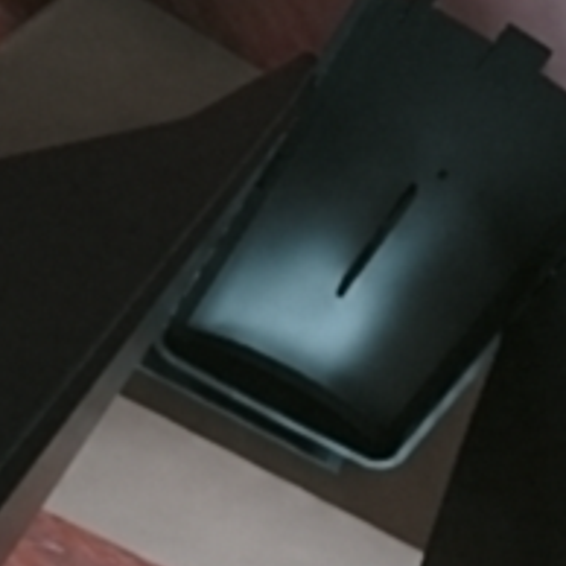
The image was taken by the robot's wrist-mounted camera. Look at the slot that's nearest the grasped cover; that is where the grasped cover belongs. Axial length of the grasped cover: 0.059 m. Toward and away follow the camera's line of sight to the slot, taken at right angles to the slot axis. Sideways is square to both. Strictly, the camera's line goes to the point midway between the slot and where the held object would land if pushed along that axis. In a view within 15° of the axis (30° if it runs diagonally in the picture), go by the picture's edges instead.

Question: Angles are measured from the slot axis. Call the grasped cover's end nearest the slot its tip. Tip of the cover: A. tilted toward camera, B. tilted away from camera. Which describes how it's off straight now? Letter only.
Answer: A

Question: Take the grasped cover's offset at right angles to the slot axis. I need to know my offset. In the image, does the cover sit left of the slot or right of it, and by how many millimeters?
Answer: Right of it, 9.1 mm

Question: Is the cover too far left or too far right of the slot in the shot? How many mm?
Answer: Right, 9.1 mm
